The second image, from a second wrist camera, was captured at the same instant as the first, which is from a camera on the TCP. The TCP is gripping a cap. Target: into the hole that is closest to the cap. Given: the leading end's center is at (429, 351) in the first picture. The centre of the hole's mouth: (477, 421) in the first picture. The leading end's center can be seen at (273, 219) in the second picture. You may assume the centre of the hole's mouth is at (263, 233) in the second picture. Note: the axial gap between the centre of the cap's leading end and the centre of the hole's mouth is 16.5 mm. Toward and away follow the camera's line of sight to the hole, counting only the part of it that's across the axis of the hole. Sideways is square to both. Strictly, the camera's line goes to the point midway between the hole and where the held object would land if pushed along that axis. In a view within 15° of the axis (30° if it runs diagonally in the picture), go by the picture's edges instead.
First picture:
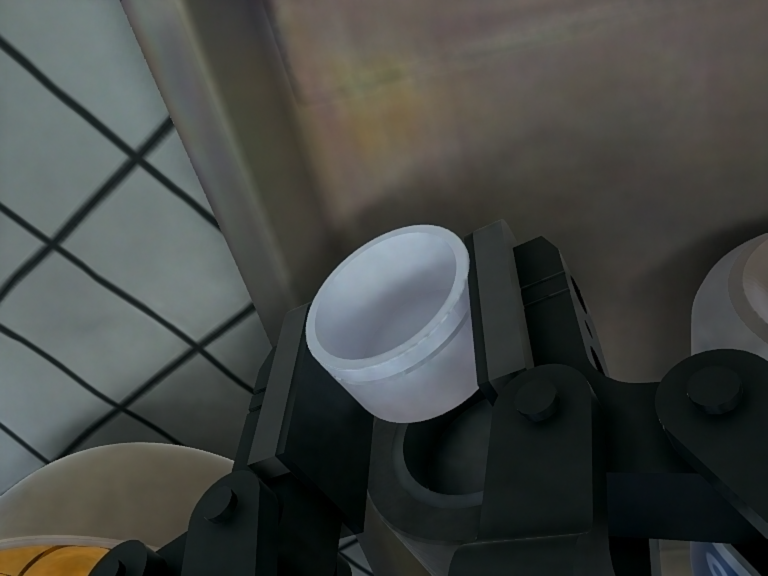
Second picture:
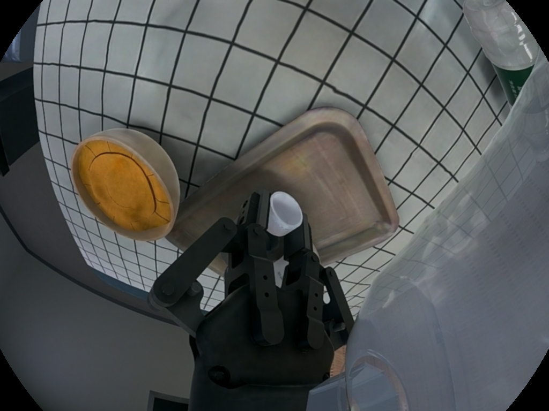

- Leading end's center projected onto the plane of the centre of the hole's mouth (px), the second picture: (262, 230)
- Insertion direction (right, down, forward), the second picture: [-0.60, 0.59, 0.54]
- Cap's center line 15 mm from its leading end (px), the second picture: (286, 210)
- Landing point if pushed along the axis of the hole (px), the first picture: (470, 410)
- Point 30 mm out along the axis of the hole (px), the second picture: (286, 213)
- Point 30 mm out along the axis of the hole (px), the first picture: (398, 306)

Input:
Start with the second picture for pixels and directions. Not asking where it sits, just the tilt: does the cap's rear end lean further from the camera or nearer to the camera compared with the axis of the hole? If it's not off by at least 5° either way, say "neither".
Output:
Nearer

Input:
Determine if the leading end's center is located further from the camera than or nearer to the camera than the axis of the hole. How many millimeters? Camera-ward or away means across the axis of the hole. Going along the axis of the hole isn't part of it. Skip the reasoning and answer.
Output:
Further, 2.1 mm

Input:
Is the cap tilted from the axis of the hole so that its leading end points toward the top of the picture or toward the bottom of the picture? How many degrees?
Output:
Up, 4.1°

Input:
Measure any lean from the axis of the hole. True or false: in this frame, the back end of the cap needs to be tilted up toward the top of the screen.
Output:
True
